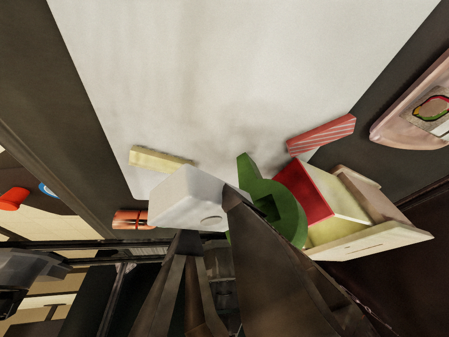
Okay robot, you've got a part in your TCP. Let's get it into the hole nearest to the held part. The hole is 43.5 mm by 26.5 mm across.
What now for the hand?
Swing the part's back end 8° toward the top of the picture and 7° away from the viewer, pivoting on its leading end. Twist it 3° clockwise, as seen from its back end. Shift the part 9 mm toward the top of the picture and 8 mm toward the viewer. Then push it straight in.
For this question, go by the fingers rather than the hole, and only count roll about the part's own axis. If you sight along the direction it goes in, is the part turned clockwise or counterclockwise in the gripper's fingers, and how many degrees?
Clockwise, 10 degrees
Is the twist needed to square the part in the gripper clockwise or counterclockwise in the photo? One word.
counterclockwise
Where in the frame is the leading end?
[236, 212]
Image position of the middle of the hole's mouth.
[255, 213]
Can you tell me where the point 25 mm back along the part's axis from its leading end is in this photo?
[220, 208]
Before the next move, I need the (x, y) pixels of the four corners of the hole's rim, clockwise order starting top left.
[235, 209], [271, 193], [281, 219], [238, 234]
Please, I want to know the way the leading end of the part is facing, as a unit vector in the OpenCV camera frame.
[0.60, 0.36, 0.72]
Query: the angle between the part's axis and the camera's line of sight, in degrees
33
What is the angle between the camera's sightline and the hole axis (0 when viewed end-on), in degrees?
33
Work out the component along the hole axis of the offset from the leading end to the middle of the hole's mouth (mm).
15
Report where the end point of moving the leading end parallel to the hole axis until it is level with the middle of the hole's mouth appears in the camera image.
[244, 217]
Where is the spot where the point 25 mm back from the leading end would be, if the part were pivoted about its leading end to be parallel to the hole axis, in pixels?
[220, 203]
